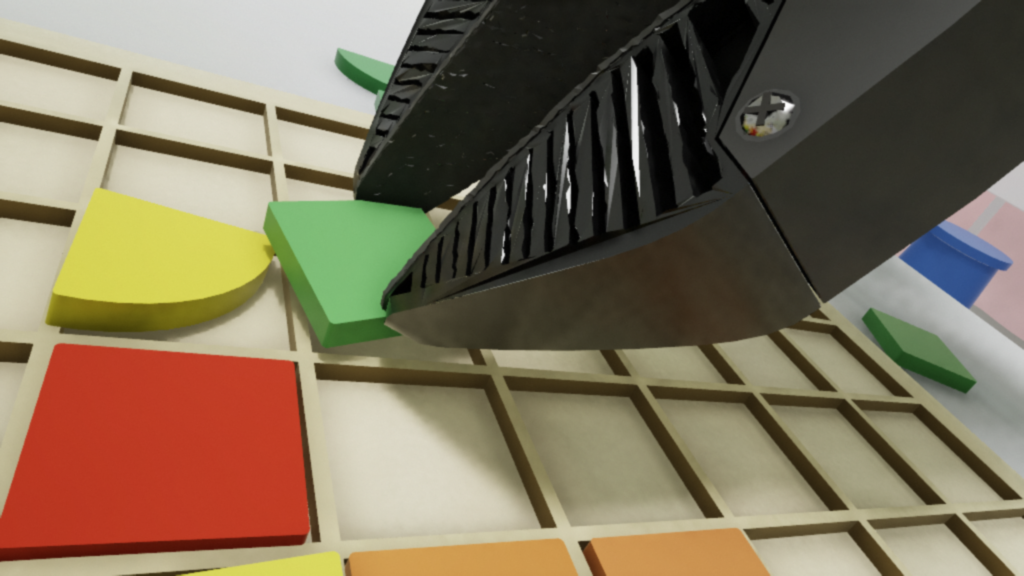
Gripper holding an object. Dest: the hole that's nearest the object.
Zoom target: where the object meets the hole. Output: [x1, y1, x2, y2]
[130, 60, 620, 550]
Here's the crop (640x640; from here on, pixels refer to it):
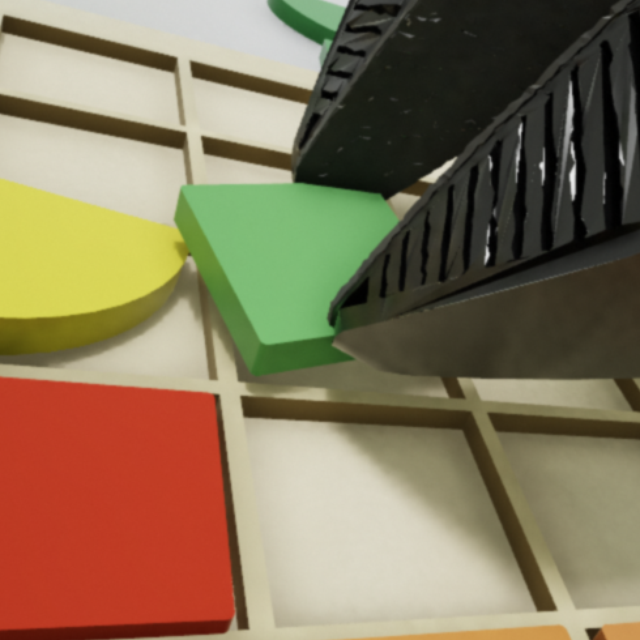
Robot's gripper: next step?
Tilt the object's back end 7.0° away from the viewer, pivoting on its lower end. Twist it 16.6° clockwise, as seen from its back end. Shift the object 4 mm to the right and 1 mm away from the viewer. Then push it straight in.
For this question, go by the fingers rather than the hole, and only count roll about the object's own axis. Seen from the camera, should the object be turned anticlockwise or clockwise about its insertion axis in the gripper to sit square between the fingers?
Clockwise
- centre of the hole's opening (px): [337, 316]
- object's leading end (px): [314, 281]
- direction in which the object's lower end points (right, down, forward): [-0.39, 0.72, 0.58]
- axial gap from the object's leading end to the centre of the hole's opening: 5 mm
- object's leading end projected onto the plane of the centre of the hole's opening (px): [304, 312]
